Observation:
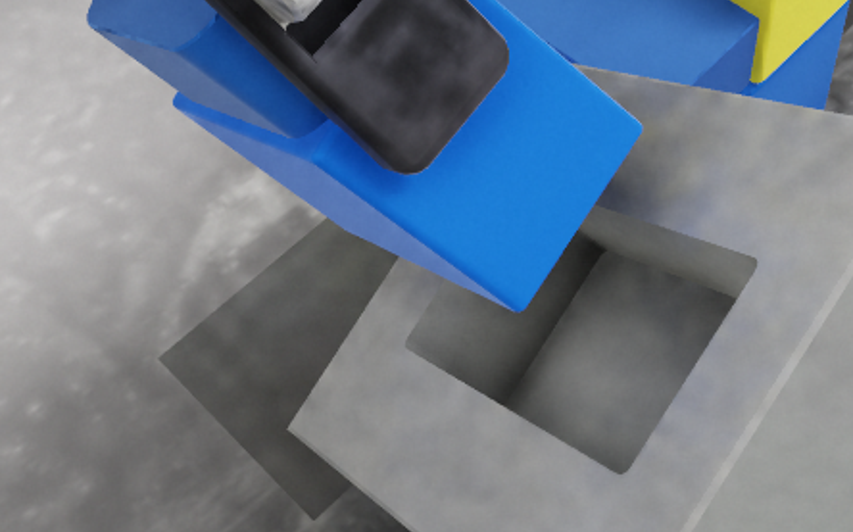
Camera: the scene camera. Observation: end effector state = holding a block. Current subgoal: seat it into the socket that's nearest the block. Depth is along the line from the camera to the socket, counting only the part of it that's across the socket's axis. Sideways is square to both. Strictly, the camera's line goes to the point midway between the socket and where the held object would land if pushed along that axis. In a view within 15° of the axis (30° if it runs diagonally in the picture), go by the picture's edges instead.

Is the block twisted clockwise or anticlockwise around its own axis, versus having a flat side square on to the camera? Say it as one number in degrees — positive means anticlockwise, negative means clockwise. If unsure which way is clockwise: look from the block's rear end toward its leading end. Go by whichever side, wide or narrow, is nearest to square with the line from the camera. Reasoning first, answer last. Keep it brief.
Across its leading end, its midline runs from (421, 267) to (534, 99)
Square to the camera, that would run from (415, 263) to (541, 102)
So it's rolled about 9° anticlockwise
Answer: 9

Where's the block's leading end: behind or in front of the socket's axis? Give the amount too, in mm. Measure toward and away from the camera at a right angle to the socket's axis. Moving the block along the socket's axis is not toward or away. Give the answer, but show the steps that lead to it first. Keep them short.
Leading end at (478, 182), socket at (560, 308)
Gap along the axis ≈ 8.7 mm
Pushed straight in, it lands at (517, 212)
Its miss has a component of 91.9 px away from the viewer
Scale that way ≈ 3.55 px/mm
Offset = 91.9 / 3.55 = 25.9 mm
Answer: 25.9 mm behind

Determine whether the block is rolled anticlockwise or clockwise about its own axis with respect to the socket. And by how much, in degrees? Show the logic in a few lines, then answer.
Across its leading end, its midline runs from (421, 267) to (534, 99)
Matched to the socket, that would run from (422, 267) to (534, 99)
So it's rolled about 0°
Answer: 0 deg

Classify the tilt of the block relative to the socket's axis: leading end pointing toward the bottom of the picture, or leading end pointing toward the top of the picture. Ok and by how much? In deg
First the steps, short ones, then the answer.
Leading end at (478, 182)
10 mm back along its center line: (432, 147)
If it were straight, that would be at (432, 148)
The difference has a component of 0.7 px toward the top of the picture
At about 6.62 px/mm, that's 0.7 / 6.62 = 0.1 mm
Its rear end leans asin(0.1 / 10) = 1° that way, so its leading end points toward the bottom of the picture
Answer: 1 deg down
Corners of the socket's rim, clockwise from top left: (511, 177), (762, 259), (623, 477), (402, 346)
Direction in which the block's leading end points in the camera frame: [0.73, 0.52, 0.44]
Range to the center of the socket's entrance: 23.1 cm
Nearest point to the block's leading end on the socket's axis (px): (518, 277)
